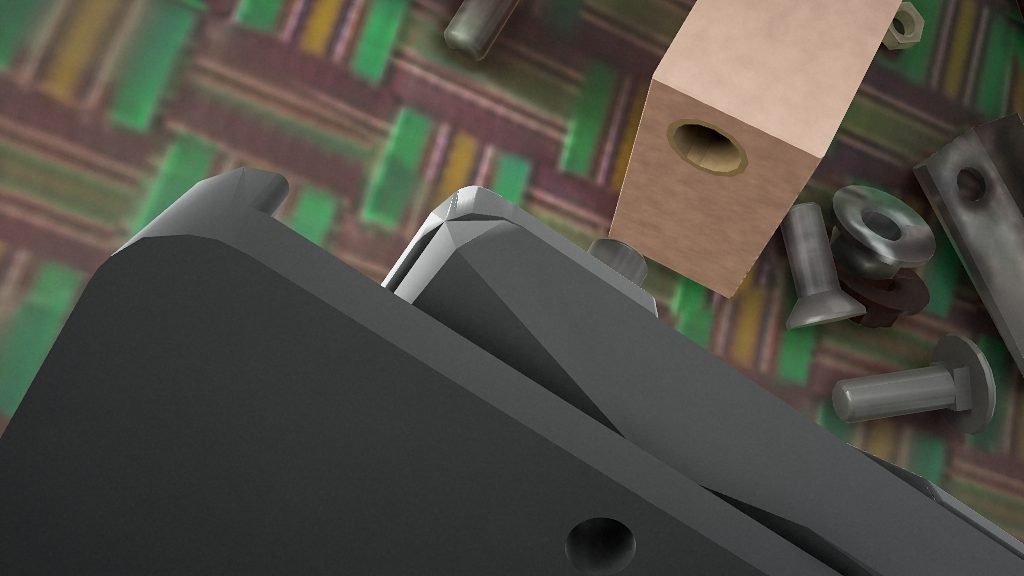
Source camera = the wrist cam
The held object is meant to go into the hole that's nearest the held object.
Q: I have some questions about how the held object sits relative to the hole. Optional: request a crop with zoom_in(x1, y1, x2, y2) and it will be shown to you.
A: zoom_in(500, 0, 840, 340)
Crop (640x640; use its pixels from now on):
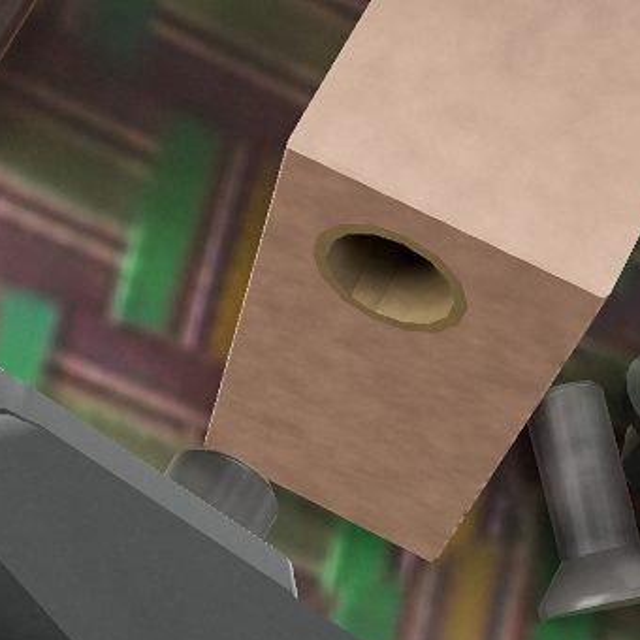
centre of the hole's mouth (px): [388, 279]
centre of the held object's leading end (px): [231, 475]
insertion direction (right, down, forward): [0.49, -0.81, 0.32]
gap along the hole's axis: 29.1 mm
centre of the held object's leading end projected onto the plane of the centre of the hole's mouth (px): [373, 223]
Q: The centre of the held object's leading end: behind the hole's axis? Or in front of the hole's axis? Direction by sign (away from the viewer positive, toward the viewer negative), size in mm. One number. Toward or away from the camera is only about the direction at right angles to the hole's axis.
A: -7.4
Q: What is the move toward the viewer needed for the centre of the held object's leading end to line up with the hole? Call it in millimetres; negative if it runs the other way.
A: -7.4
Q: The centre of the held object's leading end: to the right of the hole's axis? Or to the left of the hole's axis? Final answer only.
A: left
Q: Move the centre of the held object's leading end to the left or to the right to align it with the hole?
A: right
